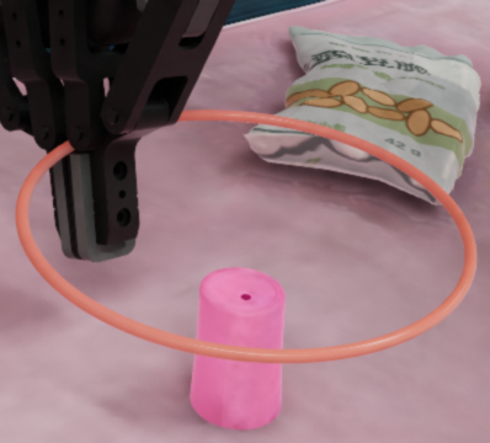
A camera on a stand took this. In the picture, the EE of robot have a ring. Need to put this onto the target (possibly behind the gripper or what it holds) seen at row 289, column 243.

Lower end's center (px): (251, 222)
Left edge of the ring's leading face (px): (22, 191)
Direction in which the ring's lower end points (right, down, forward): [-0.15, 0.84, 0.51]
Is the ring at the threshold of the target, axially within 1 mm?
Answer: No
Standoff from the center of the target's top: 20.2 mm
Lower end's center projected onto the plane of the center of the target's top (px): (243, 276)
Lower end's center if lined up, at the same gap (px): (251, 235)
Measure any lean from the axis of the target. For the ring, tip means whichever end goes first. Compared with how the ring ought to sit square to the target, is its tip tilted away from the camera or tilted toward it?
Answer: Away from the camera
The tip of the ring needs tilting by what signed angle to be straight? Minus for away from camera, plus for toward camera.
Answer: +2.5°
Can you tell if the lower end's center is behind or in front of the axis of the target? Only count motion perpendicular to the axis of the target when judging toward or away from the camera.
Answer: Behind
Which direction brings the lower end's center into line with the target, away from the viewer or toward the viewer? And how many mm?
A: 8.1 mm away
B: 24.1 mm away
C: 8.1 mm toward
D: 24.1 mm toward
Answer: C
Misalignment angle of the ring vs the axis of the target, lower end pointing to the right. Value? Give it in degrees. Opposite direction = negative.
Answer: 0.9
